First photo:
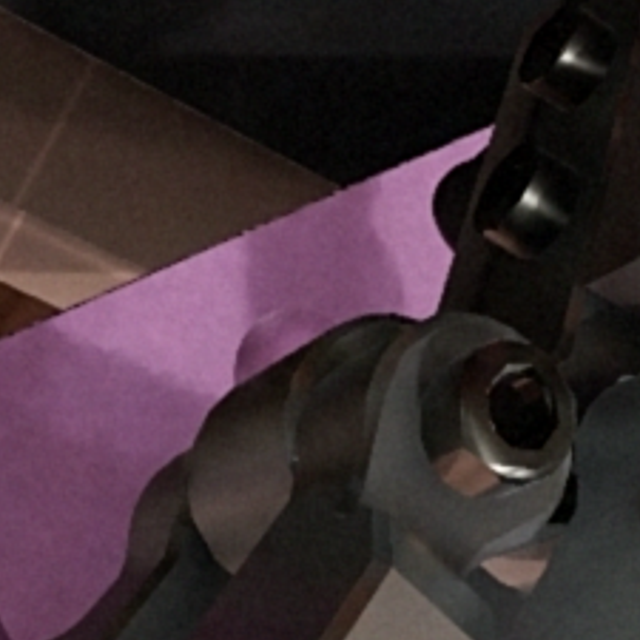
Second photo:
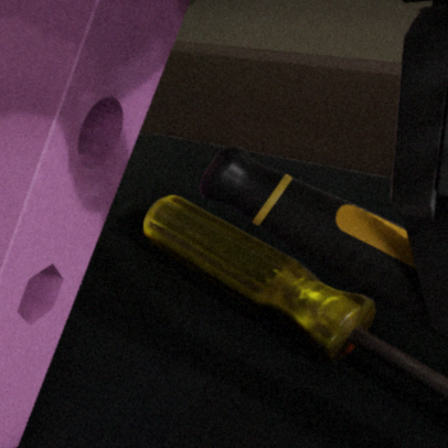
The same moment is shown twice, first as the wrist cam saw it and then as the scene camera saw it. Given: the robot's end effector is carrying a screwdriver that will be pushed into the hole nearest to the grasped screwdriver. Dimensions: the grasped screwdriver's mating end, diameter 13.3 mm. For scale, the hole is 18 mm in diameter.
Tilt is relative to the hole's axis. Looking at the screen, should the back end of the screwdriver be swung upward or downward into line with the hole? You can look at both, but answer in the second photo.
upward
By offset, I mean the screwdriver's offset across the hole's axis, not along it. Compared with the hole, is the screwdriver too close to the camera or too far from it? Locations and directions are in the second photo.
Too far
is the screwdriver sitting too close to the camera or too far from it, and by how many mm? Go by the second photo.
too far from the camera, 3.9 mm
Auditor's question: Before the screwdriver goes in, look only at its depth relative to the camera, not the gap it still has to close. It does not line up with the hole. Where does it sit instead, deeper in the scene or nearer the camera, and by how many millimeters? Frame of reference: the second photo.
Deeper in the scene, 3.9 mm
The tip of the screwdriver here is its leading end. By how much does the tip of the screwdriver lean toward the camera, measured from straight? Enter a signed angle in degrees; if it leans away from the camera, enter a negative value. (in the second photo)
16°
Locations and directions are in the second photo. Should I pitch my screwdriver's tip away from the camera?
Yes.
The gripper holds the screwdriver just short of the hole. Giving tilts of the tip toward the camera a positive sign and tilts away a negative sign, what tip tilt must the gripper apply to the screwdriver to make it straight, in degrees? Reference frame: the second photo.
-16°
